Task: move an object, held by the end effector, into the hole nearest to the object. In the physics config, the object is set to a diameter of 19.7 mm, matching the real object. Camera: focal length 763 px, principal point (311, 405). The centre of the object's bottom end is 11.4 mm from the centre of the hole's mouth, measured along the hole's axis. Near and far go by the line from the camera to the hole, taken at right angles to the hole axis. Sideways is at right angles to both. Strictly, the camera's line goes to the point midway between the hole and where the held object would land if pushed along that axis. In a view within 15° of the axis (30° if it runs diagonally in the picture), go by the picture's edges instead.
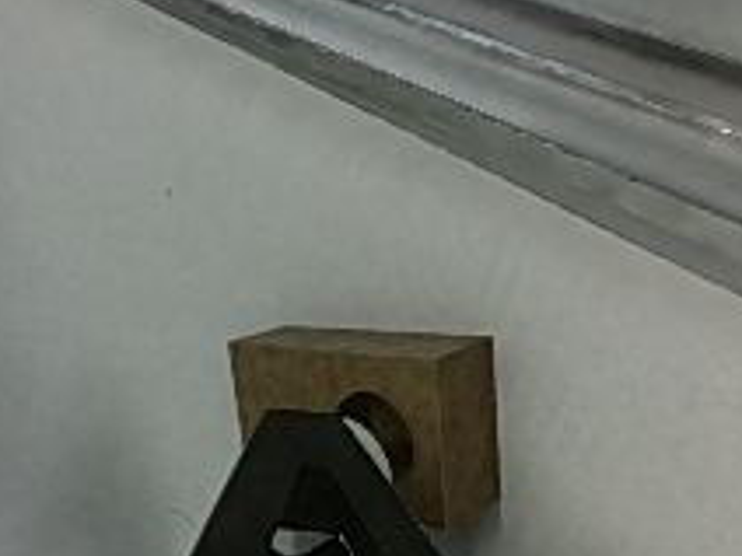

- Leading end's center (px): (355, 464)
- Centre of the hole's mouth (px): (371, 441)
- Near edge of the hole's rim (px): (406, 424)
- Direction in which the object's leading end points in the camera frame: [0.75, -0.34, 0.57]
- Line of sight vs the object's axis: 54°
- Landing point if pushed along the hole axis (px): (391, 447)
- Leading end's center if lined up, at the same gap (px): (335, 458)
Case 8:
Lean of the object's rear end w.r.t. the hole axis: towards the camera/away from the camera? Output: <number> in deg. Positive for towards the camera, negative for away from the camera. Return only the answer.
-7
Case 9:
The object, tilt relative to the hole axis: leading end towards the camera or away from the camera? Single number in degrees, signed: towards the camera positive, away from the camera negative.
+7
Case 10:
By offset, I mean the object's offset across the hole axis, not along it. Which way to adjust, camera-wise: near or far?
Far.
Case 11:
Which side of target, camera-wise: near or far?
Near.
